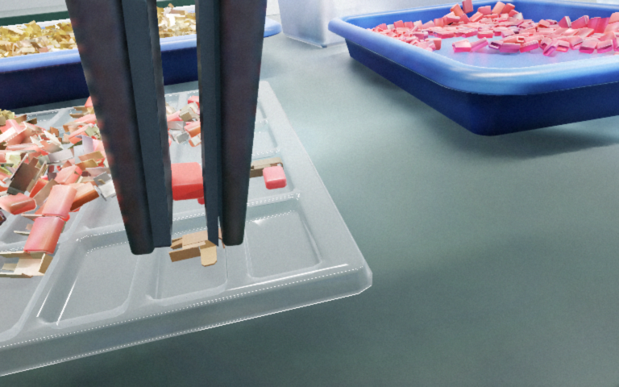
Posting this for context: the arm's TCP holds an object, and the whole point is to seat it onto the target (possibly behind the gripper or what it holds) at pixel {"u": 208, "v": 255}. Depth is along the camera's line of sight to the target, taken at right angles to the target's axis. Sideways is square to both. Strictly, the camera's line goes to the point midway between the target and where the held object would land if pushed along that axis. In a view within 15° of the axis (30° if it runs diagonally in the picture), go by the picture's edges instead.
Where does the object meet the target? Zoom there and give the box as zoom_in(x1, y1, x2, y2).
zoom_in(100, 120, 320, 340)
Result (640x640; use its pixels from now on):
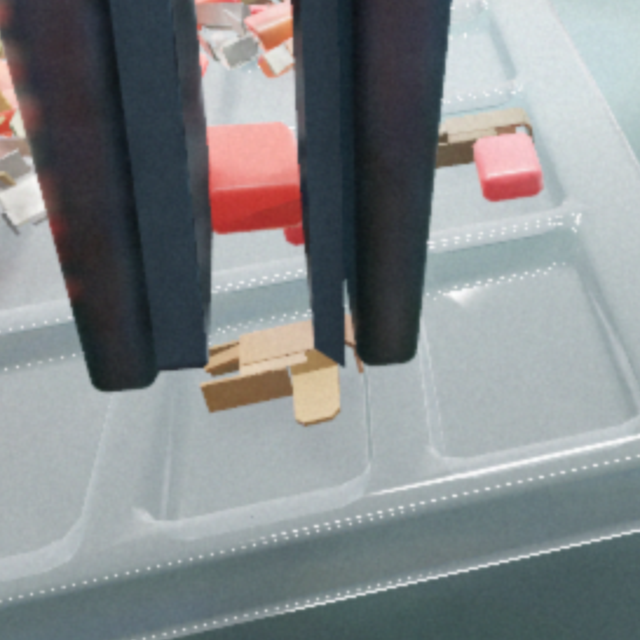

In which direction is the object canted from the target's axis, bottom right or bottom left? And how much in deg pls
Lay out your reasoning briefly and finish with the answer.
Bottom at (253, 201)
10 mm back along its center line: (245, 89)
If it were straight, that would be at (221, 90)
The difference has a component of 23.1 px right
At about 13.48 px/mm, that's 23.1 / 13.48 = 1.7 mm
Its upper end leans asin(1.7 / 10) = 10° that way, so its bottom points left
Final answer: 10° left

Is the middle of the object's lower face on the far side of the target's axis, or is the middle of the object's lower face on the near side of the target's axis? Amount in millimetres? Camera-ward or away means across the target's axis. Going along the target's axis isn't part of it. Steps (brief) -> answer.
Bottom at (253, 201), target at (315, 394)
Gap along the axis ≈ 25.1 mm
Pushed straight on, it lands at (318, 432)
Its miss has a component of 37.1 px to the near side
Scale that way ≈ 6.44 px/mm
Offset = 37.1 / 6.44 = 5.8 mm
Final answer: 5.8 mm to the near side

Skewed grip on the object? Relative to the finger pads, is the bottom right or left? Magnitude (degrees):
0°

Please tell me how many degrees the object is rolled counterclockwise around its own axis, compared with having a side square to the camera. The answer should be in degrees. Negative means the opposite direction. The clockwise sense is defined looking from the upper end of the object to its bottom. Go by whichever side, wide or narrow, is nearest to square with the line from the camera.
3

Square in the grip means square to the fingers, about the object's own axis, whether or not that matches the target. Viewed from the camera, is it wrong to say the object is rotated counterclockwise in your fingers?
No

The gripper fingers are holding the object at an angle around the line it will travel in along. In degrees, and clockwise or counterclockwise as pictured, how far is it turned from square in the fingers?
4 degrees, counterclockwise
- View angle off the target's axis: 53°
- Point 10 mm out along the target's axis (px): (292, 311)
